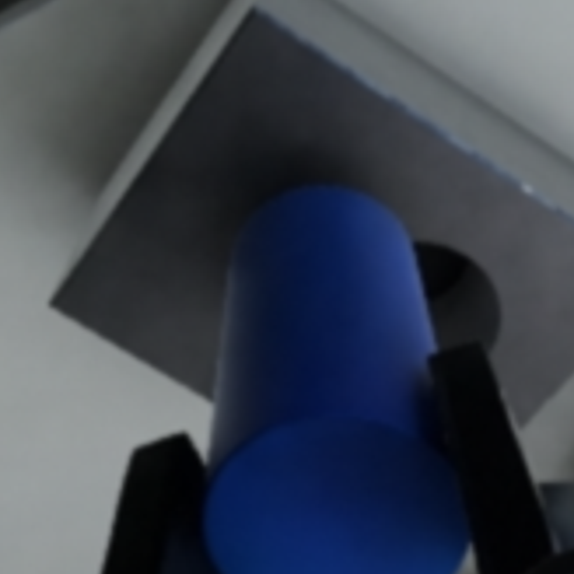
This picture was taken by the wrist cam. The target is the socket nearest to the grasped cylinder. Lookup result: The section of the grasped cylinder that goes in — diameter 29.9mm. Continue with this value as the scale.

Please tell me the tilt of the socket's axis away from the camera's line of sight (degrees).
30.4

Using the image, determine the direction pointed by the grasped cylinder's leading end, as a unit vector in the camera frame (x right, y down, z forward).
[0.06, -0.39, 0.92]

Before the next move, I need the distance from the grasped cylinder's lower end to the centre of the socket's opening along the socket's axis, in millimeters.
11.0

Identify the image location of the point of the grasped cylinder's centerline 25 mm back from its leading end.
[326, 354]

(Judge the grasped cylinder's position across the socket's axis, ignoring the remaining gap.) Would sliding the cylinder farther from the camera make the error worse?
No

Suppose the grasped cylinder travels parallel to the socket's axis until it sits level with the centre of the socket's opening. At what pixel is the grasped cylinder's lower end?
[321, 239]

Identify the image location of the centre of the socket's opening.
[412, 320]

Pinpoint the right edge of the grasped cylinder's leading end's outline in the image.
[414, 258]

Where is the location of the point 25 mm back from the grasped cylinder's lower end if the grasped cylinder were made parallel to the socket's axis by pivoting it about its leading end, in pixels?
[324, 351]

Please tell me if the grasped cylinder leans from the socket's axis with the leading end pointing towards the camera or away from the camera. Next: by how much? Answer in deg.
1.5° towards

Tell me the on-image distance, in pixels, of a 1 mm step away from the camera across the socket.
5.0

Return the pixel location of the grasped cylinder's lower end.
[322, 268]
